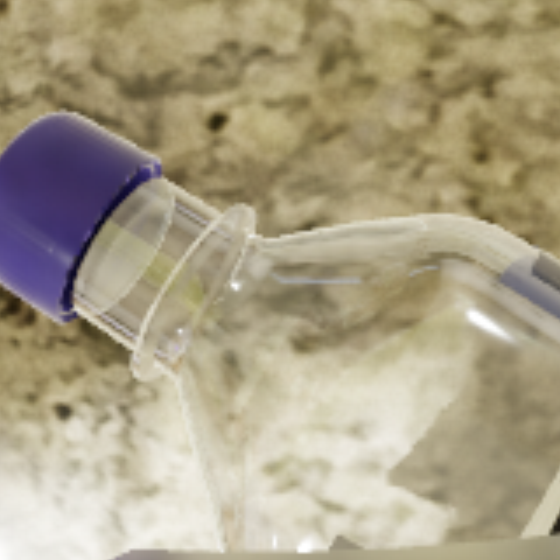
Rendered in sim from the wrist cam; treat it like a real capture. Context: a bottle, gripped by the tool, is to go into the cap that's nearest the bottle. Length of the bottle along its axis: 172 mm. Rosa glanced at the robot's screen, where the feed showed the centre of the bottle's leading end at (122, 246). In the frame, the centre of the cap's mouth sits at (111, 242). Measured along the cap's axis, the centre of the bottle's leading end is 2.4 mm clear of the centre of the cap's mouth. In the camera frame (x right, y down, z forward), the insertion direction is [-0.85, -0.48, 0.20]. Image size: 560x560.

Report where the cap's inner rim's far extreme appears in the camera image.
(127, 252)
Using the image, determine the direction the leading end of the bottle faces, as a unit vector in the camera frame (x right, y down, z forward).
[-0.82, -0.48, 0.32]
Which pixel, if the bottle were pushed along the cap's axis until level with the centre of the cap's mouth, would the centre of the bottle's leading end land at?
(110, 239)
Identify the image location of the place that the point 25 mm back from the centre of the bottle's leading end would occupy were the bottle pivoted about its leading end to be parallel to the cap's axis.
(259, 327)
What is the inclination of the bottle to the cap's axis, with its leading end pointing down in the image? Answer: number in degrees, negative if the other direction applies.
-2
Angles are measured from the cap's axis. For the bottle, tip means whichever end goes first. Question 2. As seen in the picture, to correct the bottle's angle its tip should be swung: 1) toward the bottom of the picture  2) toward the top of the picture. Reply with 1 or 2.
1
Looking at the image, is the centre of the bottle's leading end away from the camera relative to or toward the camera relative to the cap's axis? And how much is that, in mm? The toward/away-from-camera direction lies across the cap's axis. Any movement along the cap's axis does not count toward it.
Can't tell exactly from this view: somewhere between 8.0 mm toward and 3.0 mm away. I'd look again from closer, or from another side.
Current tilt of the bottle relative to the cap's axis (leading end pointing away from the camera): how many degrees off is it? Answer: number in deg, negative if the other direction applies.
7
